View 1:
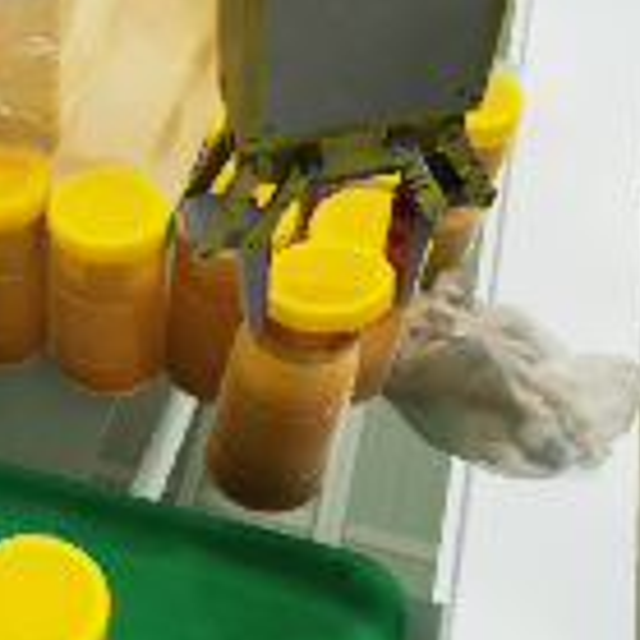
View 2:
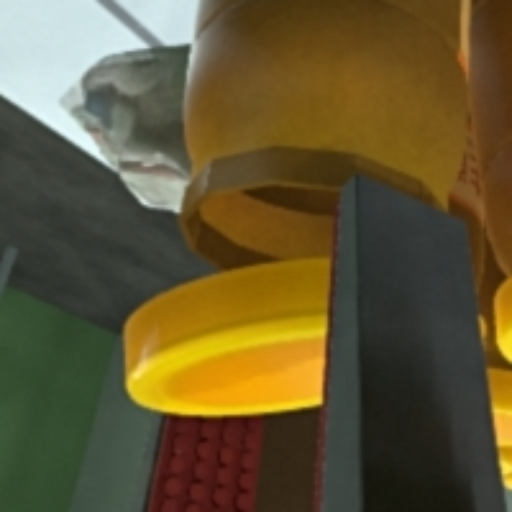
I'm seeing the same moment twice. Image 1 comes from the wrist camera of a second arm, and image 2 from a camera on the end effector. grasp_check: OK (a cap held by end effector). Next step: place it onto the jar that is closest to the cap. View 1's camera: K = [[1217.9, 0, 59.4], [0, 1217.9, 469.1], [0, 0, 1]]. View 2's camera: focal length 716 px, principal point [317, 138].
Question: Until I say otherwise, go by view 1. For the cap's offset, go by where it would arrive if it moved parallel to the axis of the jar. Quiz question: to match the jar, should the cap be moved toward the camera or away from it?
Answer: Toward it
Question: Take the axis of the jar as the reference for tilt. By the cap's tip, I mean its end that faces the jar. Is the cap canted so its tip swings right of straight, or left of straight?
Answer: Right
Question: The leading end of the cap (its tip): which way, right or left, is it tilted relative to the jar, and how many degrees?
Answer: Right, 12°
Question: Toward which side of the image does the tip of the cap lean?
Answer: Right
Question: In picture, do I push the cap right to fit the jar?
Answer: No
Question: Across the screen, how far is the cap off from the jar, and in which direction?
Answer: 6.2 mm to the right
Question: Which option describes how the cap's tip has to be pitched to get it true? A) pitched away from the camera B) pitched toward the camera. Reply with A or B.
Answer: A
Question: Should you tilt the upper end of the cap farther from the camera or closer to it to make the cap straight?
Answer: closer
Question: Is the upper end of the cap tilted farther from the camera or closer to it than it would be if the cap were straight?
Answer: farther
